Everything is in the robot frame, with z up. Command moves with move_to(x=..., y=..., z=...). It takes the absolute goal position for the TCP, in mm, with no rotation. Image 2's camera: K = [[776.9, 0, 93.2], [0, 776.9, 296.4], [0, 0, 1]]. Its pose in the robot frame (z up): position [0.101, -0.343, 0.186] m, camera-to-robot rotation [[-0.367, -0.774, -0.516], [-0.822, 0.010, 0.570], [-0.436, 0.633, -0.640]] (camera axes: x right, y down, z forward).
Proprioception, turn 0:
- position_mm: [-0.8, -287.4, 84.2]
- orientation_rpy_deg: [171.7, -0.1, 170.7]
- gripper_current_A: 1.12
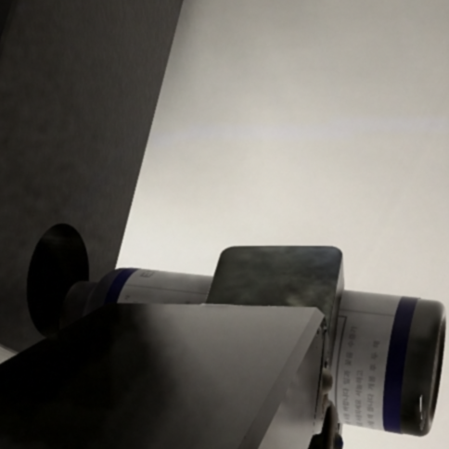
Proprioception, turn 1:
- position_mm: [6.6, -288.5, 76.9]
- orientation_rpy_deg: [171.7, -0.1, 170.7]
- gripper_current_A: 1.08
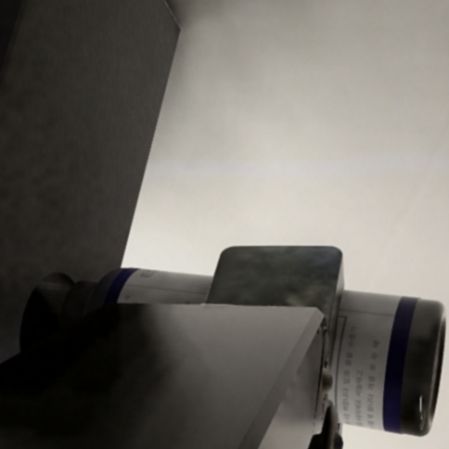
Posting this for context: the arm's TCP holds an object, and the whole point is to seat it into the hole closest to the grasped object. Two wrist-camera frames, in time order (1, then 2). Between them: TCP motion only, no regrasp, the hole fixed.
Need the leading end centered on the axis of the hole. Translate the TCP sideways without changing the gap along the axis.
move_to(x=5.5, y=-288.3, z=80.4)
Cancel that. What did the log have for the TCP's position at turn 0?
[-0.8, -287.4, 84.2]
